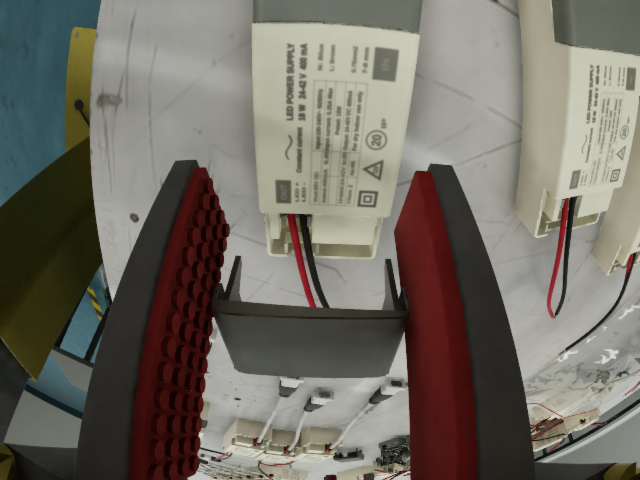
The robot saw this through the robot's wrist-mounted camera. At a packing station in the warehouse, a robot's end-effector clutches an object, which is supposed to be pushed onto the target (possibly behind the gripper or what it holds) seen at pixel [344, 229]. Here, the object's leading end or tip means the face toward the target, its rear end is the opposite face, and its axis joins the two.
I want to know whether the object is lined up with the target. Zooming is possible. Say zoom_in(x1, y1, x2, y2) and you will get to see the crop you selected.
zoom_in(190, 130, 440, 380)
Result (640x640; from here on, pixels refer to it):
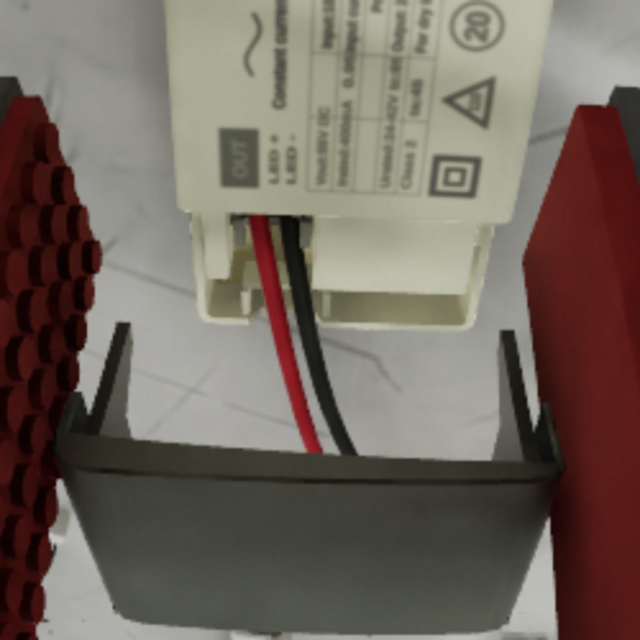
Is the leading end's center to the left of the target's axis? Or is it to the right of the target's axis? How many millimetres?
Left, 9.3 mm
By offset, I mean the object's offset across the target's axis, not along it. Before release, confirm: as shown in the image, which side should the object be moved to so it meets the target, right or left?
Right
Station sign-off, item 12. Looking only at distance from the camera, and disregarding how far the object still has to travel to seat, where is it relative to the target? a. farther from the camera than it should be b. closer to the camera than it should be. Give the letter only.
b
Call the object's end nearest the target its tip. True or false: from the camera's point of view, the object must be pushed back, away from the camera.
True
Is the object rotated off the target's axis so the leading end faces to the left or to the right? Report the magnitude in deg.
Right, 1°
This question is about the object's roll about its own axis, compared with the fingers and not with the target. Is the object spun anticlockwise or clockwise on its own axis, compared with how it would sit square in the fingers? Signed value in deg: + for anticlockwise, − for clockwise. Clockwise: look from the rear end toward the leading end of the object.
0
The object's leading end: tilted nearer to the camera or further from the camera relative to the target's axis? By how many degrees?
Further, 1°
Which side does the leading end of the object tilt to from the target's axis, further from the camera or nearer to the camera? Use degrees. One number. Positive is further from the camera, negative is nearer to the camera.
1
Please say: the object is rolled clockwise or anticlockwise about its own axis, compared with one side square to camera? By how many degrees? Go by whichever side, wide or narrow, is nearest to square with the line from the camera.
Anticlockwise, 2°
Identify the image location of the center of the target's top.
[394, 253]
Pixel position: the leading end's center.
[314, 411]
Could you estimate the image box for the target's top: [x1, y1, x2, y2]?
[312, 207, 482, 296]
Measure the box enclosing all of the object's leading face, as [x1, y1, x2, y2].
[117, 321, 514, 481]
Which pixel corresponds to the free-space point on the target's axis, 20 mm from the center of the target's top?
[406, 369]
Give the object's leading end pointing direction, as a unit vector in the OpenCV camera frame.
[0.02, -0.61, 0.79]
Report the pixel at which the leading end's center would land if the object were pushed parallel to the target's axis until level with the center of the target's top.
[318, 249]
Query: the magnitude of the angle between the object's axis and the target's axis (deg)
1°
